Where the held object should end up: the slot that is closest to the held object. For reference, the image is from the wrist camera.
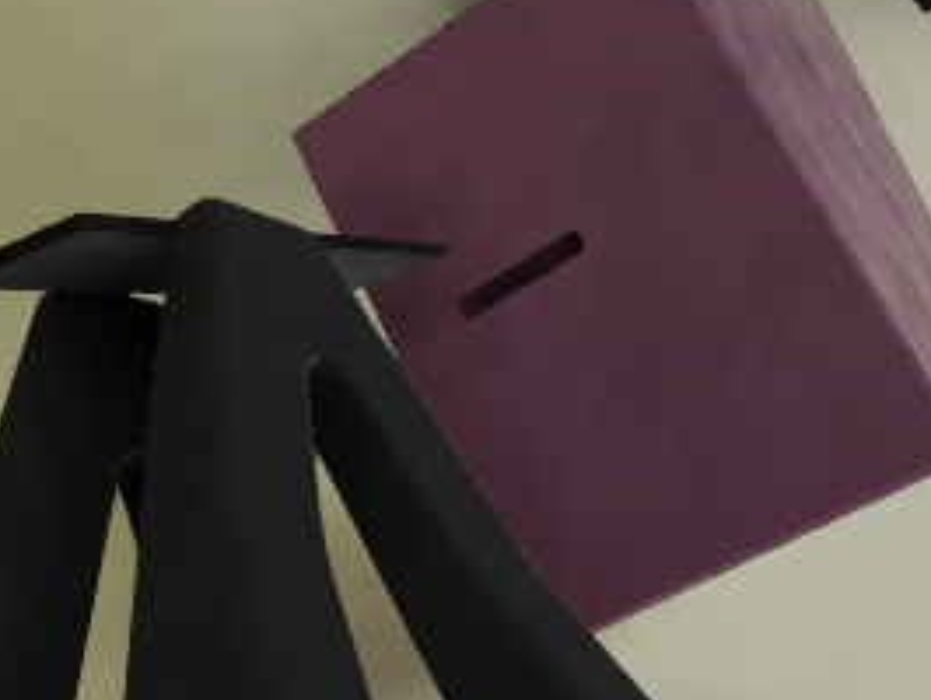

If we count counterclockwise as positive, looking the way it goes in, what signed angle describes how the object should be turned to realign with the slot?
11°

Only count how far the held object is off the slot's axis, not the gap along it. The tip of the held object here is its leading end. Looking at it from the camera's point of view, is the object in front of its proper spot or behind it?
behind

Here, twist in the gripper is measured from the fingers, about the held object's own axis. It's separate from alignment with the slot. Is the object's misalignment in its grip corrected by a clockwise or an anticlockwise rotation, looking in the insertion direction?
Anticlockwise

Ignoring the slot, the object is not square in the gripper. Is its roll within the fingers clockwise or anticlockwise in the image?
Clockwise
